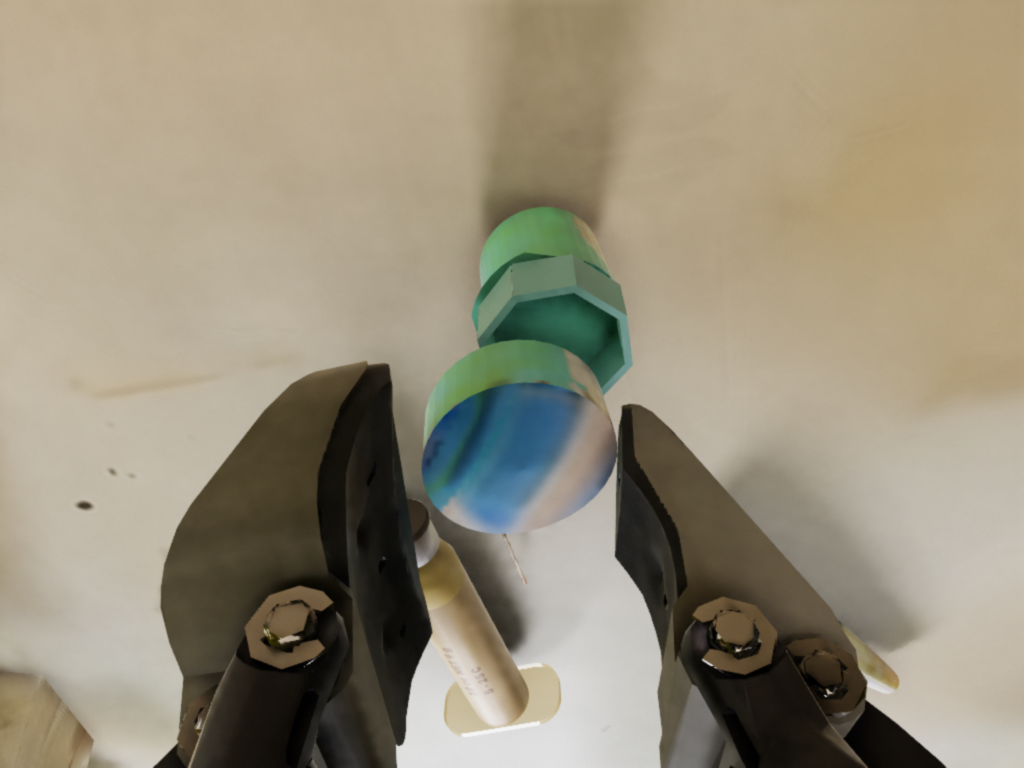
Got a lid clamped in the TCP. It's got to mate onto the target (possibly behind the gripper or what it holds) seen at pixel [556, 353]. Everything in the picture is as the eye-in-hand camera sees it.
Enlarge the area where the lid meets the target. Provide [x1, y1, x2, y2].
[330, 190, 790, 650]
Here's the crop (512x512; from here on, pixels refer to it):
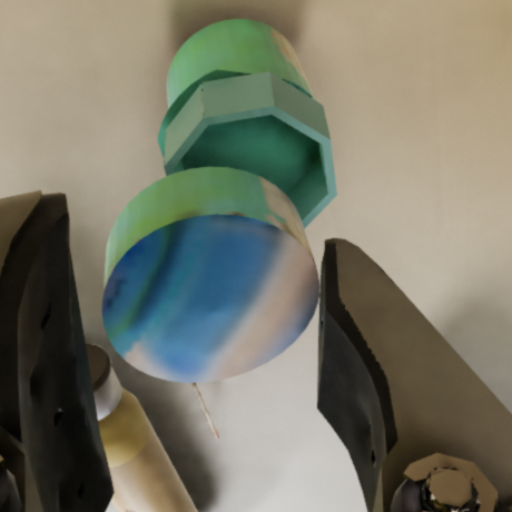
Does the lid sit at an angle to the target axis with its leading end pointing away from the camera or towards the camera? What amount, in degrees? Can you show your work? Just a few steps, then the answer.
If it were straight, the lid would be seen about 42° from end-on
It's seen about 36° from end-on
Its back end leans 42 - 36 = 6° towards the camera, so its leading end points away from the camera
Final answer: Away, 6°
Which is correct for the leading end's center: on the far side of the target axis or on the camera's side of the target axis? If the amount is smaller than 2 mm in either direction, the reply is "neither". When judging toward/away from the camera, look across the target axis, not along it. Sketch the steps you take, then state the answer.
Leading end at (204, 253), target at (251, 182)
Gap along the axis ≈ 8.7 mm
Pushed straight on, it lands at (203, 218)
Its miss has a component of 32.7 px away from the camera
Scale that way ≈ 4.85 px/mm
Offset = 32.7 / 4.85 = 6.7 mm
Final answer: Far side
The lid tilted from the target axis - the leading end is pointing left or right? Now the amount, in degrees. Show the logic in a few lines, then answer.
Leading end at (204, 253)
10 mm back along its center line: (205, 294)
If it were straight, that would be at (205, 299)
The difference has a component of 0.7 px right
At about 6.8 px/mm, that's 0.7 / 6.8 = 0.1 mm
Its back end leans asin(0.1 / 10) = 1° that way, so its leading end points left
Final answer: Left, 1°
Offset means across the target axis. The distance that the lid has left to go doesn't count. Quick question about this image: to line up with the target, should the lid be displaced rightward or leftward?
It should be displaced rightward.
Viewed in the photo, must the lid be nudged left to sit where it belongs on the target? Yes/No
No
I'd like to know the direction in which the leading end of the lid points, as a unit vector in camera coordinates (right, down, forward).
[-0.02, -0.56, 0.83]
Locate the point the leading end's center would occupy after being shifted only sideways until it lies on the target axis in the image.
(255, 217)
